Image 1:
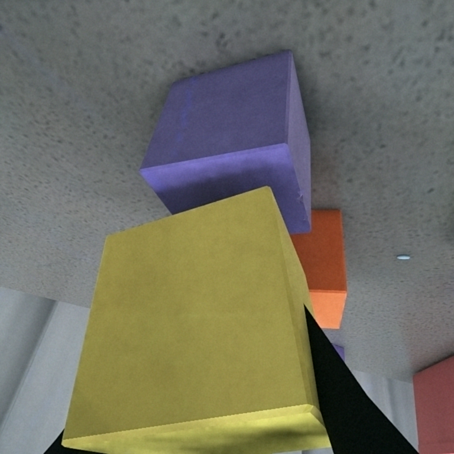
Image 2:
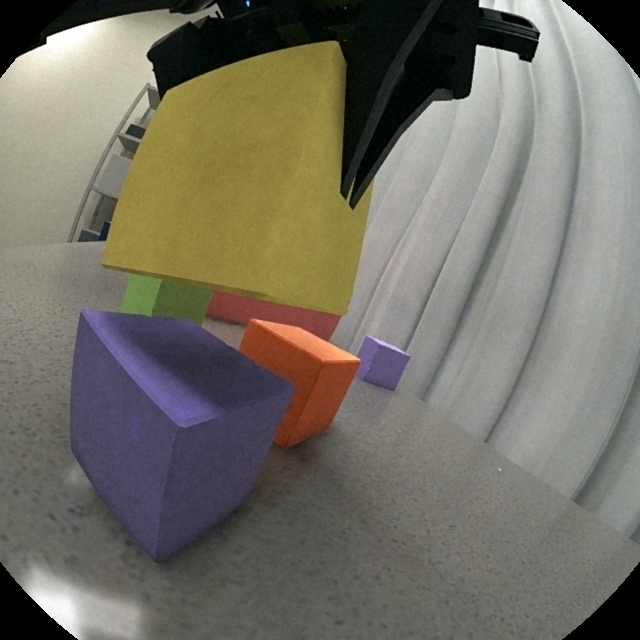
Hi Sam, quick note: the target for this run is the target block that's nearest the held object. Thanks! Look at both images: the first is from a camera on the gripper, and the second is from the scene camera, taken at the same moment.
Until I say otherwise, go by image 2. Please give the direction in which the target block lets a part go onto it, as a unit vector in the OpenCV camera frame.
[-0.40, 0.91, 0.09]
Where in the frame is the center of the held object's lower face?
(229, 292)
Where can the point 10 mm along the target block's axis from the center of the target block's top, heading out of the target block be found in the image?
(196, 318)
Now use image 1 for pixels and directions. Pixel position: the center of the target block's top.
(229, 204)
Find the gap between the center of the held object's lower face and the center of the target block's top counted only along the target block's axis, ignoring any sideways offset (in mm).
20 mm
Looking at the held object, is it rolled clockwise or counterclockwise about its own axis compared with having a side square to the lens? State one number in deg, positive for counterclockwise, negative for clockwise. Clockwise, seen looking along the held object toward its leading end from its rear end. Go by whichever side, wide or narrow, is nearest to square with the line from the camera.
+21
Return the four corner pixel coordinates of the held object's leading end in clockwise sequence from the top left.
(104, 234), (268, 182), (304, 273), (180, 303)
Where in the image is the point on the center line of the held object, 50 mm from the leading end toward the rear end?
(221, 405)
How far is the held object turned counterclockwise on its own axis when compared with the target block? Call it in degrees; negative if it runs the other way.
+1
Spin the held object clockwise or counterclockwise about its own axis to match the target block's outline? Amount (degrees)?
clockwise, 1 deg
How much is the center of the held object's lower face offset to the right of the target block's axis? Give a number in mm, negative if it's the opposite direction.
-2
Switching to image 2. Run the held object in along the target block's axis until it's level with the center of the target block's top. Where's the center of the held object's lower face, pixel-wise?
(206, 356)
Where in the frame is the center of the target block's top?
(186, 350)
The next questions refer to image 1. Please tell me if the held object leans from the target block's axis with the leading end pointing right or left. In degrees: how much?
left, 10 deg
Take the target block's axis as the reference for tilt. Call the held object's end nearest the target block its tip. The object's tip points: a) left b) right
a
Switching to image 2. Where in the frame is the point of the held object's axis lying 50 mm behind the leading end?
(271, 138)
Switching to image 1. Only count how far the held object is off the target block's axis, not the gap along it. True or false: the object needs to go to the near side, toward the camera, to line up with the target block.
True
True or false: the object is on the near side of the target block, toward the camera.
False
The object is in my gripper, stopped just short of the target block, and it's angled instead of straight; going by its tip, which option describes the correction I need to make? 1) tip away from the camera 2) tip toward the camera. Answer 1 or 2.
2
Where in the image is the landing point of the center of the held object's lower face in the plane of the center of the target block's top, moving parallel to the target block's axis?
(222, 212)
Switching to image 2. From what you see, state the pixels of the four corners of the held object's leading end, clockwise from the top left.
(99, 267), (217, 289), (348, 316), (262, 299)
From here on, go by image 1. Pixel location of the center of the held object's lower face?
(215, 255)
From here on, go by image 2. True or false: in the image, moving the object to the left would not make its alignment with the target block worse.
True
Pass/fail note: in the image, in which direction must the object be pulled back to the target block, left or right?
Left
